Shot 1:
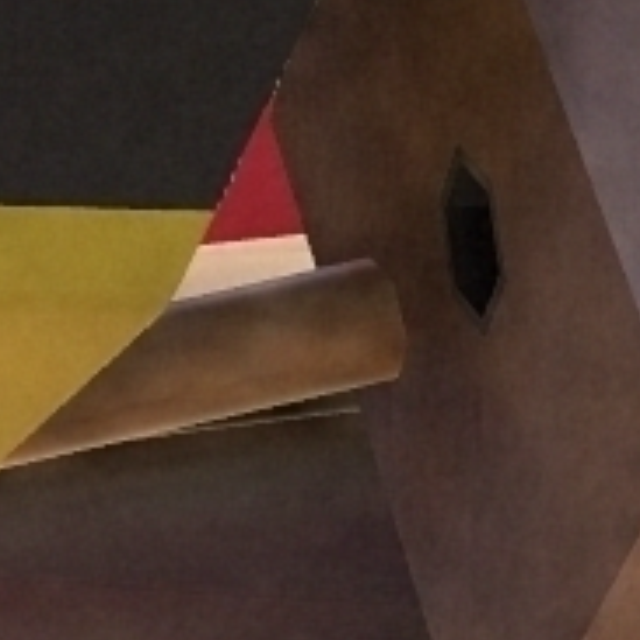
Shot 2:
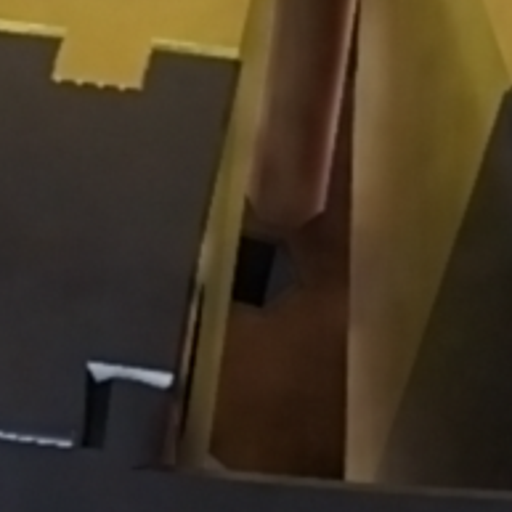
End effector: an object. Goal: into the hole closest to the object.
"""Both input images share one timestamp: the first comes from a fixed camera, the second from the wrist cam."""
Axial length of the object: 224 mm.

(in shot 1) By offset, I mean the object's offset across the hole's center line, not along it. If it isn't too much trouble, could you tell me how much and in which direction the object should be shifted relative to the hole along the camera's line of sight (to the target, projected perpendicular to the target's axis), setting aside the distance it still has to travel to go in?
4.4 mm toward the camera

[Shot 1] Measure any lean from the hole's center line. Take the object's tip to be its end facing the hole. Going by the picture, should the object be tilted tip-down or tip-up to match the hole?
tip-down

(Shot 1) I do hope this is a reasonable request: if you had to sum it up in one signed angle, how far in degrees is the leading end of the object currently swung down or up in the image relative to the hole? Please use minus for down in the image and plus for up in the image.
+6°

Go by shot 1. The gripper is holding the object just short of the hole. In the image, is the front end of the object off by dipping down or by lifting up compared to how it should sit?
up

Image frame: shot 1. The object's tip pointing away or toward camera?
away

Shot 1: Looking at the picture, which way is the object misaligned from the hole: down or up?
Down
